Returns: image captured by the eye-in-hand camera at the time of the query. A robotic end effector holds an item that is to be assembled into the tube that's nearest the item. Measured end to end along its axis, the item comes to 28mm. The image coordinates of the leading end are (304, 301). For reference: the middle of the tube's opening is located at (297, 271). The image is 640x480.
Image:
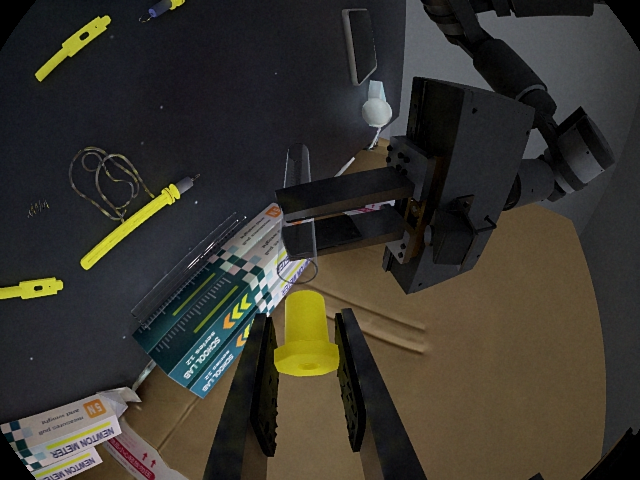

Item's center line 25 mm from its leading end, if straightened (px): (306, 357)
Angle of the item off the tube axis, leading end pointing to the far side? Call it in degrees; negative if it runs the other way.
-1
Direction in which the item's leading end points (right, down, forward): [-0.08, -0.68, 0.73]
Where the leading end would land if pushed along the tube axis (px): (303, 271)
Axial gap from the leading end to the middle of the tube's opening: 16.4 mm
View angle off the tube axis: 48 degrees
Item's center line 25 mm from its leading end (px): (307, 357)
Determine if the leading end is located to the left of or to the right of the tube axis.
Right
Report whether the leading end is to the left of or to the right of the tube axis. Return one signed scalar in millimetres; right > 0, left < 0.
2.9
